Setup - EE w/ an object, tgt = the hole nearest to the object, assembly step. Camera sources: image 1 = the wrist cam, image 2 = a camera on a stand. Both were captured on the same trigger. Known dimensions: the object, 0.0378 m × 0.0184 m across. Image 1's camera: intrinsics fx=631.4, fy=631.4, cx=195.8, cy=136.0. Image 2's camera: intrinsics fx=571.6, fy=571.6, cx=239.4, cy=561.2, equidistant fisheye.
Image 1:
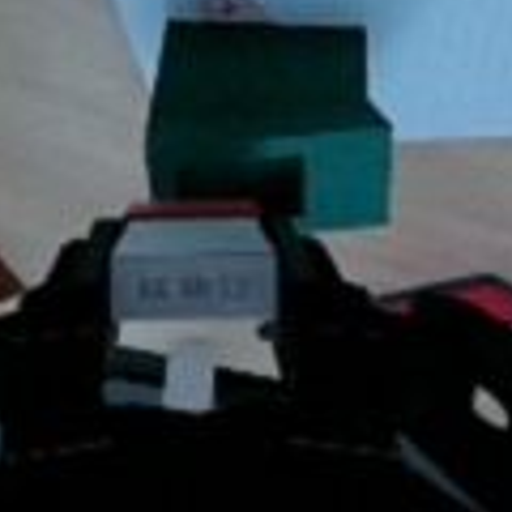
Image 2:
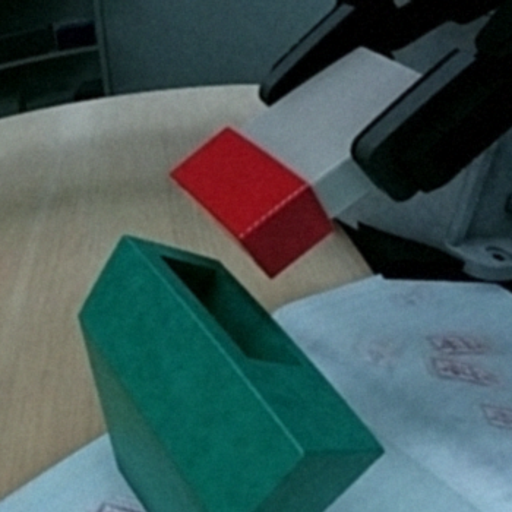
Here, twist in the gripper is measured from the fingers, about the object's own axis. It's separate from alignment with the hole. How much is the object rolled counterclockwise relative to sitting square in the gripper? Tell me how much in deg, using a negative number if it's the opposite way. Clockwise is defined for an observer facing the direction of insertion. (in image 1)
0
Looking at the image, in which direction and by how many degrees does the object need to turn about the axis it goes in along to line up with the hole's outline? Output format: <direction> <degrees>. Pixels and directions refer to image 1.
counterclockwise 5
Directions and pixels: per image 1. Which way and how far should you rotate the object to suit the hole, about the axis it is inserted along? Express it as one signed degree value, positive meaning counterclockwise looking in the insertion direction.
+5°
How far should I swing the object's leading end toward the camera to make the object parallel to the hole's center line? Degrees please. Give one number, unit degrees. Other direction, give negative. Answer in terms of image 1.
21
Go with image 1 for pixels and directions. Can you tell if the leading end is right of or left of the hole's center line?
left
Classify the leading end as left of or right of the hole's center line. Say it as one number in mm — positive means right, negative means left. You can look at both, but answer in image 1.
-16.6
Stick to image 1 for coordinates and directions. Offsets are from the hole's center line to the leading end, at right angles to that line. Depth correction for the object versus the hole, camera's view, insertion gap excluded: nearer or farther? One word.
nearer
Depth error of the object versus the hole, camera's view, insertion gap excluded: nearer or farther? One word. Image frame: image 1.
farther
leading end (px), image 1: [192, 231]
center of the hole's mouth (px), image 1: [240, 192]
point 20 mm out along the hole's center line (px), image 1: [246, 223]
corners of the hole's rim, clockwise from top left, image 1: [172, 167], [304, 154], [305, 216], [179, 228]
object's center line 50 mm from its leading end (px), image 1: [193, 270]
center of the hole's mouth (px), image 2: [230, 308]
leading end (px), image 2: [217, 224]
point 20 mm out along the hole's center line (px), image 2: [277, 246]
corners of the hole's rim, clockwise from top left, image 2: [158, 254], [217, 270], [304, 367], [247, 358]
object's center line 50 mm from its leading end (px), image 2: [368, 111]
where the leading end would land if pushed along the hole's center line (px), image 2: [186, 268]
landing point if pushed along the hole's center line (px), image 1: [191, 208]
